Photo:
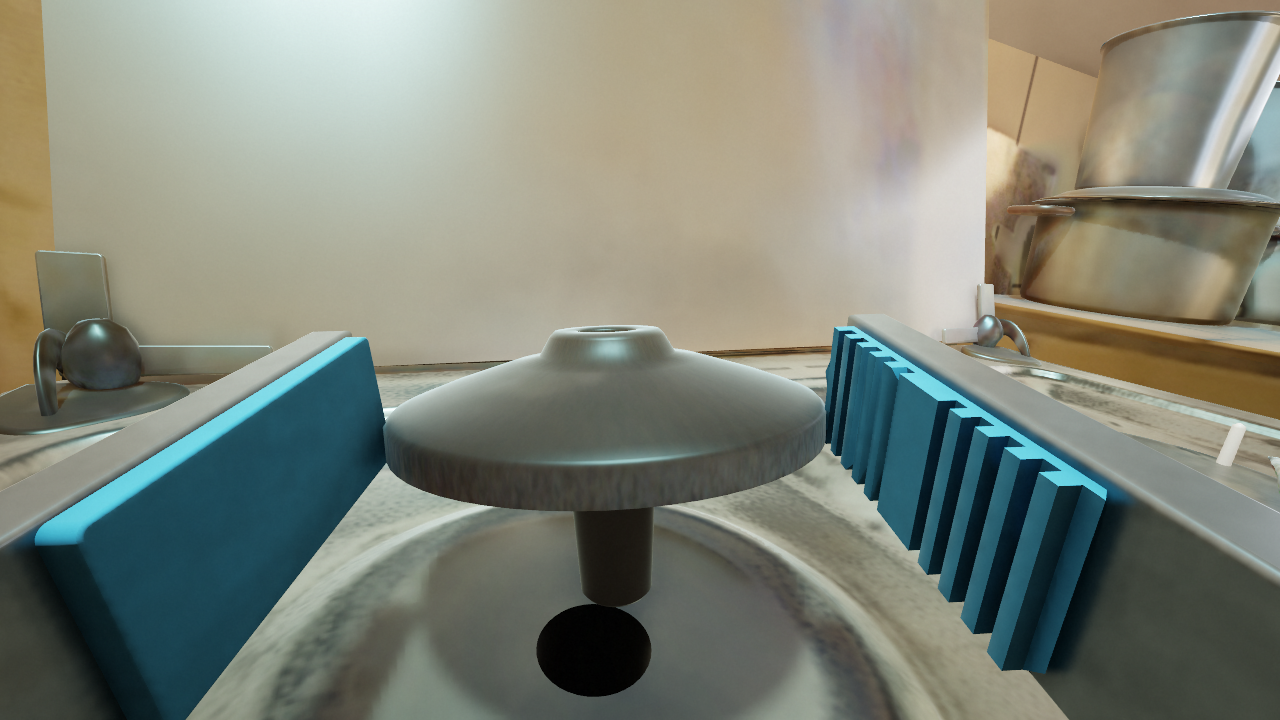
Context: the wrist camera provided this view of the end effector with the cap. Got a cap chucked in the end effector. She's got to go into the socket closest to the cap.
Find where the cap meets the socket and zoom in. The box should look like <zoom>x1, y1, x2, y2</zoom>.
<zoom>370, 270, 820, 720</zoom>
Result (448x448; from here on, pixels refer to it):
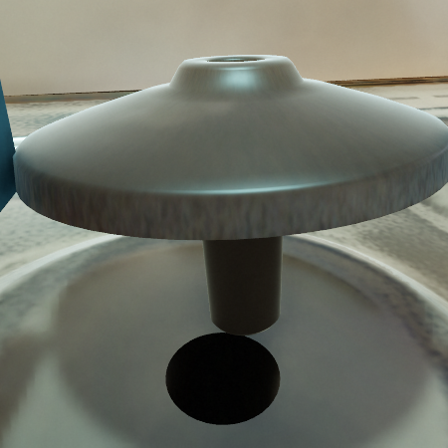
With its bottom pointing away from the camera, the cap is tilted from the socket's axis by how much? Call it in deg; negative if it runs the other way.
-7
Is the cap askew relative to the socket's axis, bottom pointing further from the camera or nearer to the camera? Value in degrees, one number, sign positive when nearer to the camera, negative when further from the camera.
7
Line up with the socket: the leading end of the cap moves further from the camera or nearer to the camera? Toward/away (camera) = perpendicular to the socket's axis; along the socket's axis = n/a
Nearer
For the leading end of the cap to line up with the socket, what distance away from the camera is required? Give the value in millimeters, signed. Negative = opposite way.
-12.2
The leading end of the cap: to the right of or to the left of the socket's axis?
Right
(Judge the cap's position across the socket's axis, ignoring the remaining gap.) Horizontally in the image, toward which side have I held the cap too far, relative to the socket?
The right.
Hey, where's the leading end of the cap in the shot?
(245, 316)
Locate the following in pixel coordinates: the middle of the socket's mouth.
(223, 374)
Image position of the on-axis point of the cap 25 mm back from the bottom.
(241, 201)
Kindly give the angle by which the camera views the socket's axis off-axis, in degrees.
45
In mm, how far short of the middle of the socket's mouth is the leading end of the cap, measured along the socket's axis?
3.1 mm
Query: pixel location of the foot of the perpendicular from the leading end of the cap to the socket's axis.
(224, 360)
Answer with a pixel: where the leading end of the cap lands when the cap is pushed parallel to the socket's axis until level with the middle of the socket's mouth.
(244, 328)
